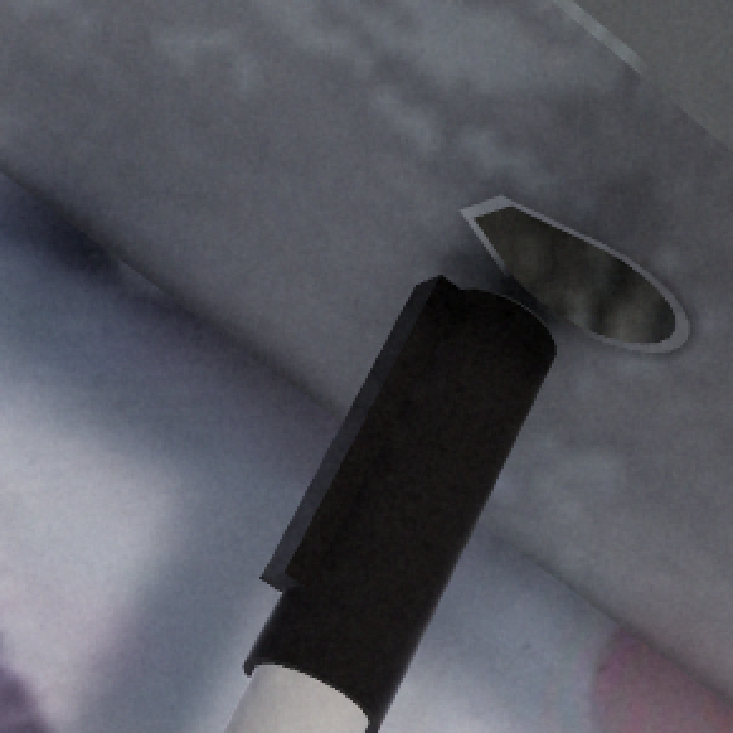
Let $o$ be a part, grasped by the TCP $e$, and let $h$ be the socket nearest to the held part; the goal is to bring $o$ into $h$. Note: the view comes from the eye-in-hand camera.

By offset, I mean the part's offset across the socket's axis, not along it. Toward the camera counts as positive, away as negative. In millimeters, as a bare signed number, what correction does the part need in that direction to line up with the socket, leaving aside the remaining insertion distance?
10
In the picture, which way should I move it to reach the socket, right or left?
right
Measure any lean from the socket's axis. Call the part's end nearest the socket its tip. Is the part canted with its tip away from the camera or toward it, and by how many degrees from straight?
Tip away from the camera, 5°
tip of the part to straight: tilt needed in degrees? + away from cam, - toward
-5°
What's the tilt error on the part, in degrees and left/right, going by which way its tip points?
3° left
